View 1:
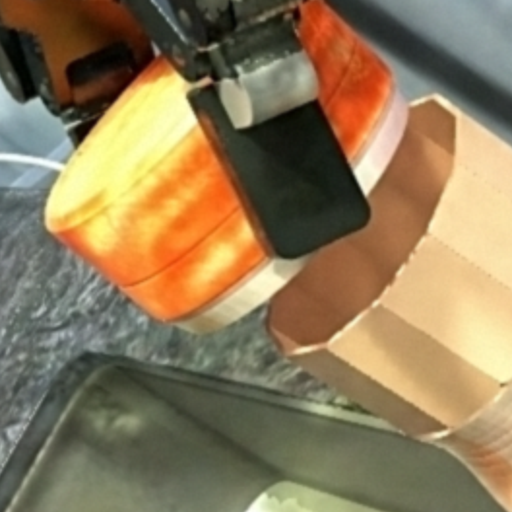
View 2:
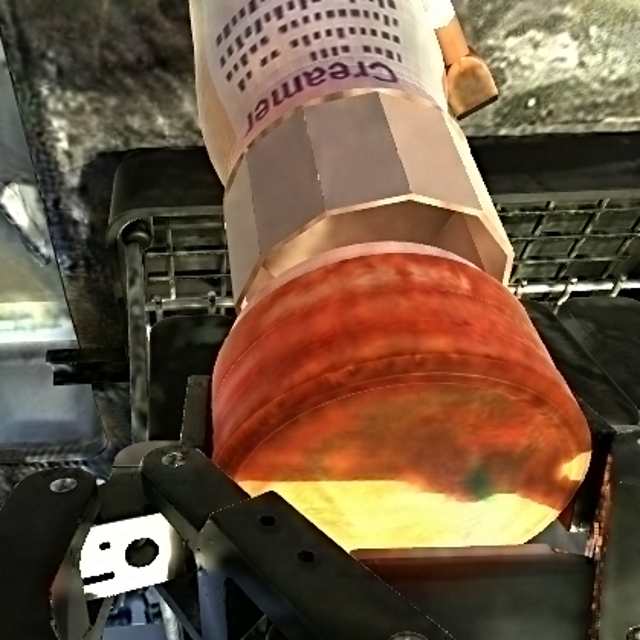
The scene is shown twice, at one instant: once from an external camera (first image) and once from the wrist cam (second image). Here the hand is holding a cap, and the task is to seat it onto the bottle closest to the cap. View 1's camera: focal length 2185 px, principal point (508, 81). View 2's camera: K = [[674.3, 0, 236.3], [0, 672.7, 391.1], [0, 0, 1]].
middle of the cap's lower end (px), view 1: (295, 212)
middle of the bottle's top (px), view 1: (361, 221)
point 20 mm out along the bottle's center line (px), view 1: (288, 172)
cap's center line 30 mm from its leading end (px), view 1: (193, 116)
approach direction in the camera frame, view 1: [0.74, 0.54, 0.40]
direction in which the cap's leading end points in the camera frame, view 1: [0.68, 0.67, 0.29]
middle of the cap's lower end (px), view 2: (364, 362)
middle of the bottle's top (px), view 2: (371, 304)
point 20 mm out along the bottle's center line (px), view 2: (389, 372)
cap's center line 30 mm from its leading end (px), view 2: (387, 465)
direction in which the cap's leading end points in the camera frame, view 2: [-0.02, -0.72, 0.69]
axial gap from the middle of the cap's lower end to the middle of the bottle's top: 13 mm
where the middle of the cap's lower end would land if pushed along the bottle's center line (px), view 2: (354, 319)
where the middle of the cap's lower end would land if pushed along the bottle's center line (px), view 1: (342, 244)

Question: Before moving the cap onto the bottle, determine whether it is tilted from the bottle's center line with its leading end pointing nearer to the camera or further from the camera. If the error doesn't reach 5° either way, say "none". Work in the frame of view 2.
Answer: further

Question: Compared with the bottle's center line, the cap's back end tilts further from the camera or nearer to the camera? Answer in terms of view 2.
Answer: nearer

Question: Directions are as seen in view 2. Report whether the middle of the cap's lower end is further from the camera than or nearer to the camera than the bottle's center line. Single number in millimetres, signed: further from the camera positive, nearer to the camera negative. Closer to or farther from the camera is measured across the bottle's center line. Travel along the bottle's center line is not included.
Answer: +4

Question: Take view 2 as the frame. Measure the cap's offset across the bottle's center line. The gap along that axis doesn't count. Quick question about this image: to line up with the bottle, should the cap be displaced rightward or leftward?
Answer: It should be displaced rightward.
